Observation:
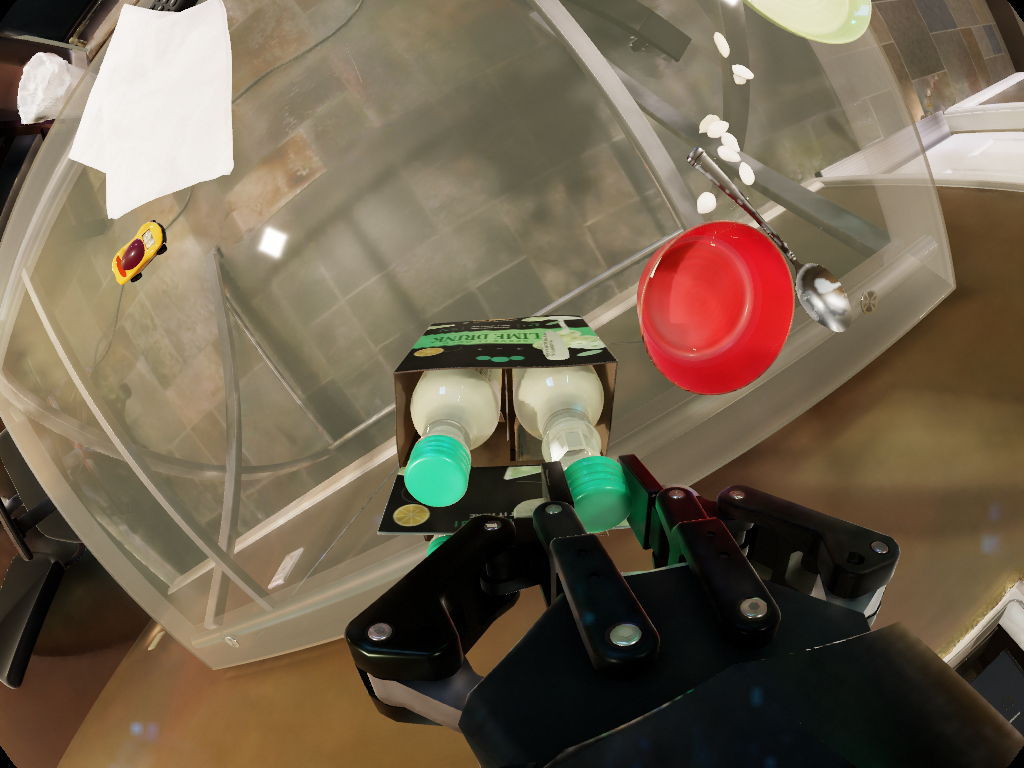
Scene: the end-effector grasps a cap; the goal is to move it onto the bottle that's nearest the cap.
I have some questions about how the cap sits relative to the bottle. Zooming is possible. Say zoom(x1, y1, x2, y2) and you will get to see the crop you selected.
zoom(540, 410, 650, 520)
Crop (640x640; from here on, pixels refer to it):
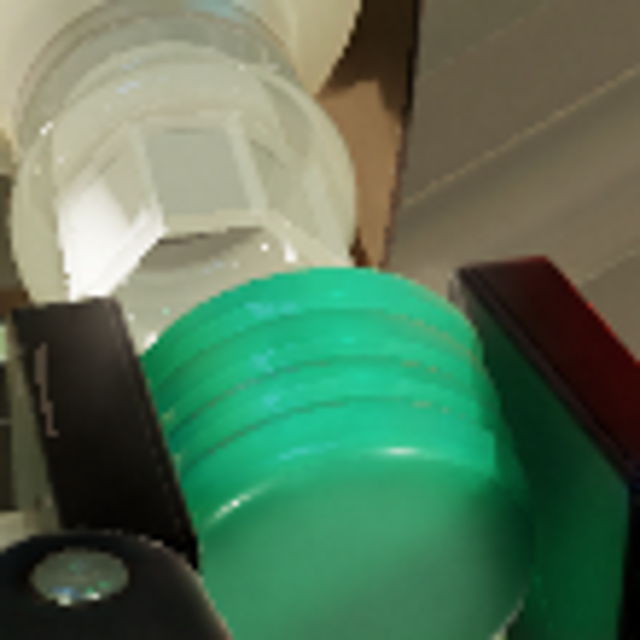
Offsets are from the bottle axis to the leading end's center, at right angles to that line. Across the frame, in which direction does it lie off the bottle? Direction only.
right
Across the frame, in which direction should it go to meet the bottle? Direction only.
left
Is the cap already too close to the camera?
No
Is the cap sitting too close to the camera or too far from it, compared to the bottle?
Too far
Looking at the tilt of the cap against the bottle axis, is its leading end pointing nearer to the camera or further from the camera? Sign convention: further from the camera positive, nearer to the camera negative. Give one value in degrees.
-11
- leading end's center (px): (298, 402)
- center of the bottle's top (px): (216, 335)
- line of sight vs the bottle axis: 33 degrees
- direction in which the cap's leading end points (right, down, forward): [-0.04, -0.53, 0.85]
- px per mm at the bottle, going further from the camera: 12.4
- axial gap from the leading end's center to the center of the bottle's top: 3.7 mm
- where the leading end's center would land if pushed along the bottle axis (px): (289, 372)
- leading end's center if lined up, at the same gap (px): (224, 365)
